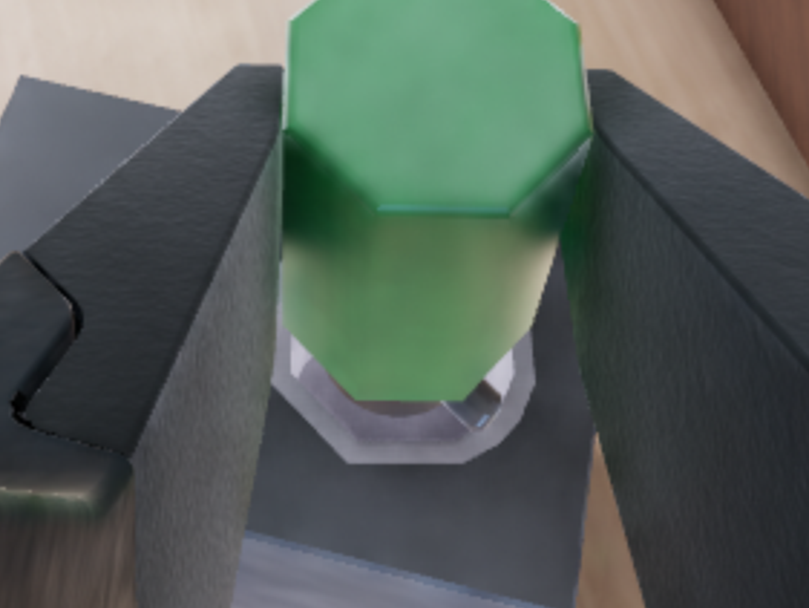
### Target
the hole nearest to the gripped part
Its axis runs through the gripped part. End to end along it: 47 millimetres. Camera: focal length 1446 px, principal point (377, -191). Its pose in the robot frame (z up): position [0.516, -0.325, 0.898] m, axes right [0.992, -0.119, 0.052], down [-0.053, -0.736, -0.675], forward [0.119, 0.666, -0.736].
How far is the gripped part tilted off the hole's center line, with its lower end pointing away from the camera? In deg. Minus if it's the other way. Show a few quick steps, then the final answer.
If it were straight, the gripped part would be seen about 23° from end-on
It's seen about 21° from end-on
Its upper end leans 23 - 21 = 2° nearer to the camera, so its lower end points further from the camera
So: +2
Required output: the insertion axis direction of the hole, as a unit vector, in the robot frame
[0.00, 0.00, -1.00]
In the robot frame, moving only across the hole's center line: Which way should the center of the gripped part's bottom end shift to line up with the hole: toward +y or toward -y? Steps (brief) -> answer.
Move to the right ≈ 0.3 mm, along [0.96, -0.28, 0.00]
Move further from the camera ≈ 4.5 mm, along [0.28, 0.96, 0.00]
y: 0.3 × -0.28 + 4.5 × 0.96 = 4.2 mm
So: +y
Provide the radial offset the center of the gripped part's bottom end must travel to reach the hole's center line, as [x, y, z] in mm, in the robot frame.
[1.5, 4.2, 0.0]
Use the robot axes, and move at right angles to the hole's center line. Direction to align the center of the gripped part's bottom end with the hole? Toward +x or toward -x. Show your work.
Move to the right ≈ 0.3 mm, along [0.96, -0.28, 0.00]
Move further from the camera ≈ 4.5 mm, along [0.28, 0.96, 0.00]
x: 0.3 × 0.96 + 4.5 × 0.28 = 1.5 mm
So: +x
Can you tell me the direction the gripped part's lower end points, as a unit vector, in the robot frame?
[0.01, 0.02, -1.00]
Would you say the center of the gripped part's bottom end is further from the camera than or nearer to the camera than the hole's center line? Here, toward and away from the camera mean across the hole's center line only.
nearer
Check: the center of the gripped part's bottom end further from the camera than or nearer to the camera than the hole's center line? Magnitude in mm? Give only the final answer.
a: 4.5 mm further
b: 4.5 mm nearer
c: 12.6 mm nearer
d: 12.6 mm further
b
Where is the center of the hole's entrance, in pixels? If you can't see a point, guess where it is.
(401, 327)
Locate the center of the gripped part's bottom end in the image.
(395, 344)
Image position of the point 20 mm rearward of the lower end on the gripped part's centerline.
(410, 247)
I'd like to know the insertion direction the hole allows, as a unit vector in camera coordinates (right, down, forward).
[-0.05, 0.67, 0.74]
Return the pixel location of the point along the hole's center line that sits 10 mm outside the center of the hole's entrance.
(408, 282)
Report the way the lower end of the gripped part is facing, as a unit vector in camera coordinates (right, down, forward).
[-0.05, 0.66, 0.75]
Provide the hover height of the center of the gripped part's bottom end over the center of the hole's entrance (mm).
6.6 mm
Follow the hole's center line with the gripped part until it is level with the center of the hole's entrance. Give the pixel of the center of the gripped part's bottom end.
(391, 373)
